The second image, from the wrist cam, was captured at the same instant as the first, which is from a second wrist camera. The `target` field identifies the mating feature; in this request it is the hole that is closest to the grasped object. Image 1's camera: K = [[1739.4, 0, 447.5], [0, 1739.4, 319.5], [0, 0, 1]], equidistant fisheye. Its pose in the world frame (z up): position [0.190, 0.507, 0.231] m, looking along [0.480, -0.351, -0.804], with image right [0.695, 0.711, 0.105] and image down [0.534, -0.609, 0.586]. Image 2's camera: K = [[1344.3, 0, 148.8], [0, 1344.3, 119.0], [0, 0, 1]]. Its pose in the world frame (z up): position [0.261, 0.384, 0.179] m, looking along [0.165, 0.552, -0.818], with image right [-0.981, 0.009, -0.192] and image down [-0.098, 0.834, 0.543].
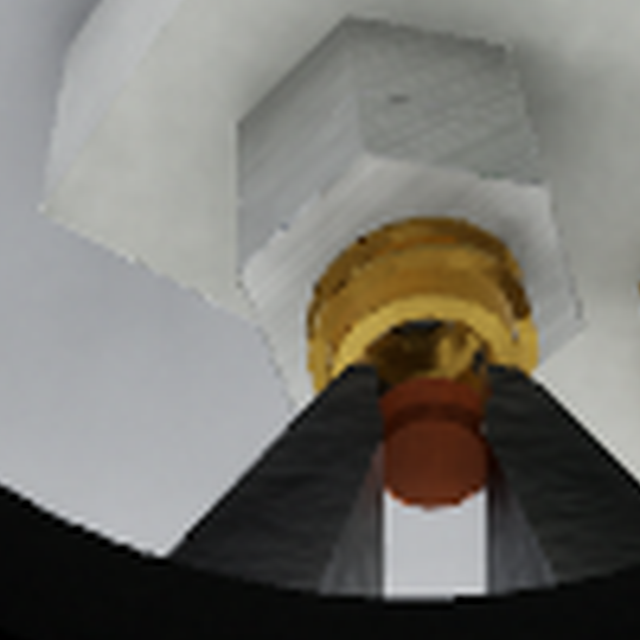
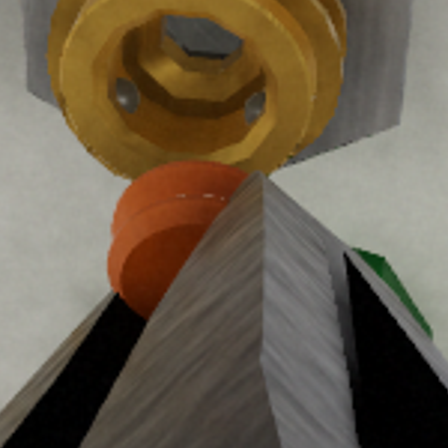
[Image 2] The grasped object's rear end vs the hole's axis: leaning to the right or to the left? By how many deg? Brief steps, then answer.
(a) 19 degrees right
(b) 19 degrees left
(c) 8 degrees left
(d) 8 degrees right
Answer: Leading end at (197, 217)
10 mm back along its center line: (194, 314)
If it were straight, that would be at (172, 310)
The difference has a component of 21.3 px to the right
At about 15.49 px/mm, that's 21.3 / 15.49 = 1.4 mm
Its rear end leans asin(1.4 / 10) = 8° that way, so its leading end points to the left
Answer: d
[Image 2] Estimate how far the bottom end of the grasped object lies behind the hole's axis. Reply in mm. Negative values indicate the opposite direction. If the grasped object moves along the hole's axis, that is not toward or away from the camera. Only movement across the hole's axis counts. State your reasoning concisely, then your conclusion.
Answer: Image 2: leading end at (197, 217), hole at (183, 93)
Image 1: leading end at (432, 423), hole at (426, 375)
Let g be the gap along the axis, d the offset away from image 2's camera, and s the offset to the right in image 2
s ≈ 3.7 mm
In image 2 it looks 8.0 mm out along the axis: 0.55 g + 0.83 d - 0.03 s = 8.0
In image 1 it looks 4.6 mm out along the axis: 0.62 g - 0.33 d - 0.71 s = 4.6
Solving: g = 12.5 mm, d = 1.5 mm
Answer: 1.5
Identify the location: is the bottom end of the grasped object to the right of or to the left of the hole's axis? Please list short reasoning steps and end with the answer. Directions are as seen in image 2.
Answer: Leading end at (197, 217), hole at (183, 93)
Gap along the axis ≈ 12.4 mm
Pushed straight in, it lands at (223, 122)
Its miss has a component of 47.0 px to the right
Scale that way ≈ 12.82 px/mm
Offset = 47.0 / 12.82 = 3.7 mm
Answer: right
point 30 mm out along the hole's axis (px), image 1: (459, 582)
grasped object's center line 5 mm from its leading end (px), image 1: (433, 453)
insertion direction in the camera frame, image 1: [-0.11, -0.59, 0.80]
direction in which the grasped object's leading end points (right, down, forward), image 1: [-0.02, -0.50, 0.87]
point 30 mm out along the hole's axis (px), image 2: (96, 359)
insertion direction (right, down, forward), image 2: [0.19, -0.54, 0.82]
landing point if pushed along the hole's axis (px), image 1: (420, 345)
